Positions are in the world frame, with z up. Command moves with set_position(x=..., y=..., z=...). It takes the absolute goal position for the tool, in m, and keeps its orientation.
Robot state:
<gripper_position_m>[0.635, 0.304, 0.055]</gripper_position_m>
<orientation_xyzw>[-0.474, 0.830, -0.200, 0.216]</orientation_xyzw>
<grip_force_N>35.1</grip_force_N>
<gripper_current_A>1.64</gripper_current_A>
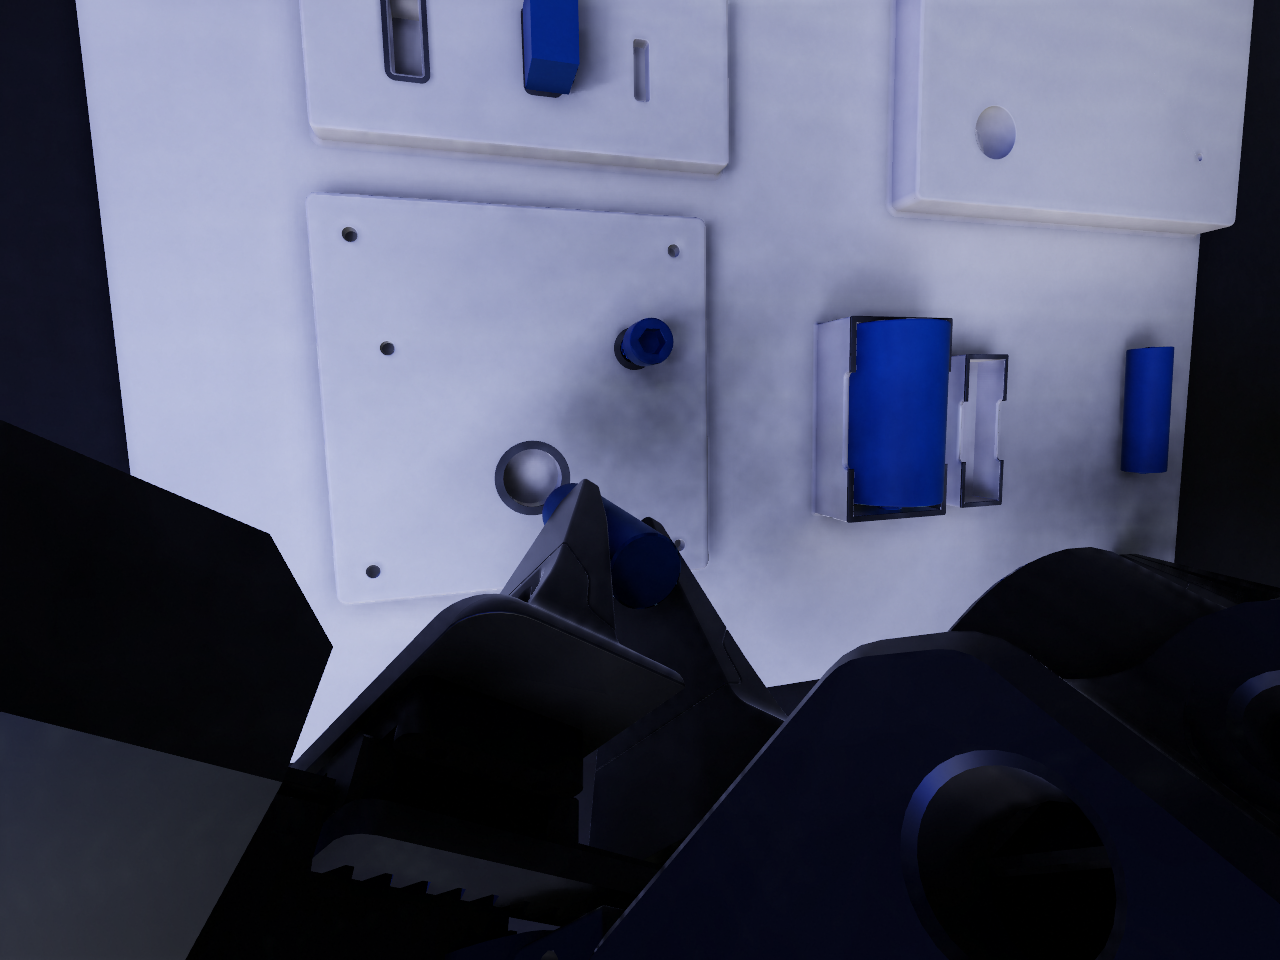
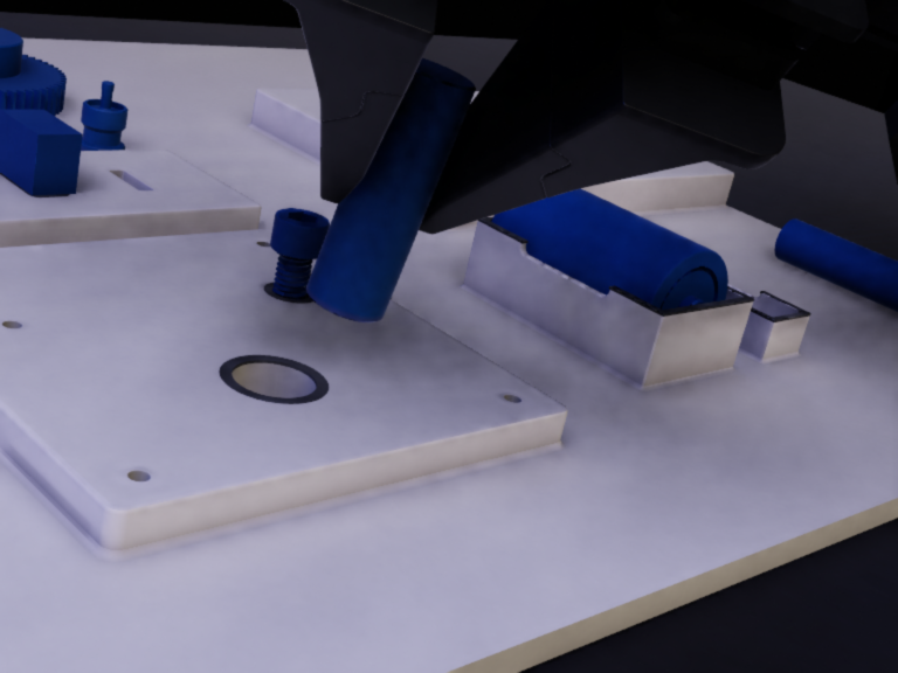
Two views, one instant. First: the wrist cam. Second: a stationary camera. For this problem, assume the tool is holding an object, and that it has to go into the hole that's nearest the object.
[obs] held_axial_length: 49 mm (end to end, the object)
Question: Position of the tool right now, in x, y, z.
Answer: [0.635, 0.304, 0.055]
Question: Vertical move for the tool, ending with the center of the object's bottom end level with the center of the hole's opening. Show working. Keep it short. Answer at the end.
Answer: Now at [0.635, 0.304, 0.055]
Move by [0.000, 0.000, -0.019]
x: 0.635 + 0.000 = 0.635
y: 0.304 + 0.000 = 0.304
z: 0.055 - 0.019 = 0.036
Answer: set_position(x=0.635, y=0.304, z=0.036)
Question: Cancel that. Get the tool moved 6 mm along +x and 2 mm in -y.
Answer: set_position(x=0.641, y=0.302, z=0.055)
